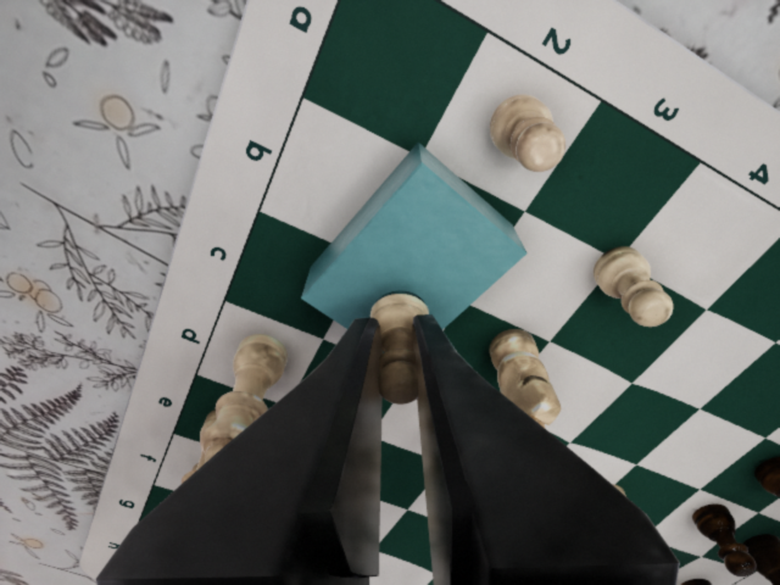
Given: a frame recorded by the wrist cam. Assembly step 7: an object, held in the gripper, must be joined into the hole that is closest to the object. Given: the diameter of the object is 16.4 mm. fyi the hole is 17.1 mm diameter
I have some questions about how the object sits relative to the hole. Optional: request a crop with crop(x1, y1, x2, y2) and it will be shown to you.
crop(270, 230, 470, 430)
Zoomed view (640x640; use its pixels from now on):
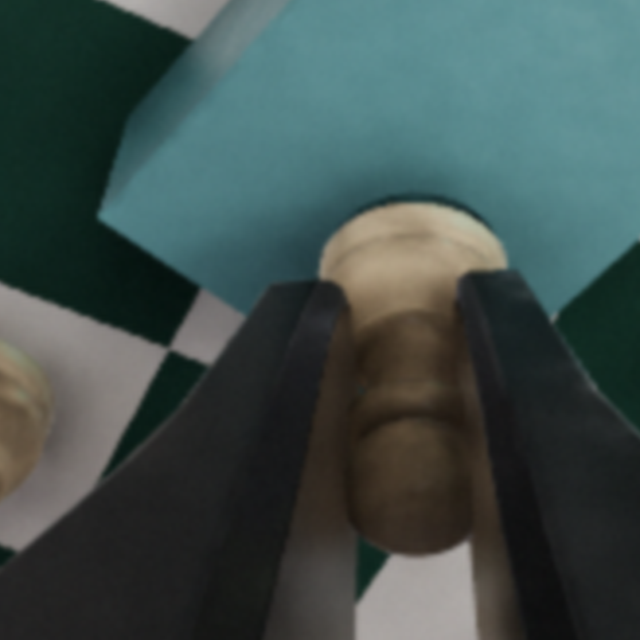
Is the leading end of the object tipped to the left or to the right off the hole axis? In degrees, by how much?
0 degrees
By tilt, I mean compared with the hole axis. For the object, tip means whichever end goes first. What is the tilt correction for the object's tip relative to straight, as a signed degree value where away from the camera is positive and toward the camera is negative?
+10°
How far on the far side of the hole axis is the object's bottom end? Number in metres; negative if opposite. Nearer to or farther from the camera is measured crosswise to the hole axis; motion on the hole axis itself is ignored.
-0.0065
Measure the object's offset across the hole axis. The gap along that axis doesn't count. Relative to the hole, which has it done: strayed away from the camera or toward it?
toward
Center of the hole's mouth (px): [413, 270]
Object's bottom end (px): [413, 271]
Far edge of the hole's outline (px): [415, 343]
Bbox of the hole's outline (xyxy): [323, 192, 504, 343]
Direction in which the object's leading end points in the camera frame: [0.01, -0.66, 0.75]
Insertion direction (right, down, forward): [0.01, -0.52, 0.85]
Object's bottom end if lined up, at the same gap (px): [415, 331]
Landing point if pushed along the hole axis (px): [412, 212]
